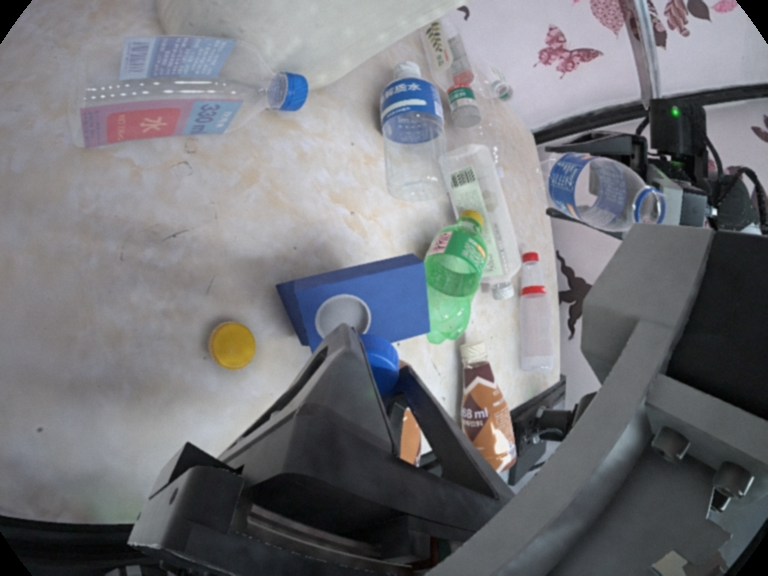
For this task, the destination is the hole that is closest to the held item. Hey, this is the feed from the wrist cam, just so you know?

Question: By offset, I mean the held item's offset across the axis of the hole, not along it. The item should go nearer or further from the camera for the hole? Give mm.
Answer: Further, 2.4 mm.
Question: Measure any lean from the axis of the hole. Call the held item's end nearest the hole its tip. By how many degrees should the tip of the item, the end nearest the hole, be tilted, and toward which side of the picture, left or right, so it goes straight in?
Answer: 17° to the left
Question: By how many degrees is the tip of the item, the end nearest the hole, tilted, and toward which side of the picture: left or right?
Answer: 17° to the right
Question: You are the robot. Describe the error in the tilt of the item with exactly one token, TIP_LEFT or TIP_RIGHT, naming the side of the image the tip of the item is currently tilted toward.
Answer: TIP_RIGHT
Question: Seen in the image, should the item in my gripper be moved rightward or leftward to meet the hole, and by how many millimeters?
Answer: Leftward, 3.8 mm
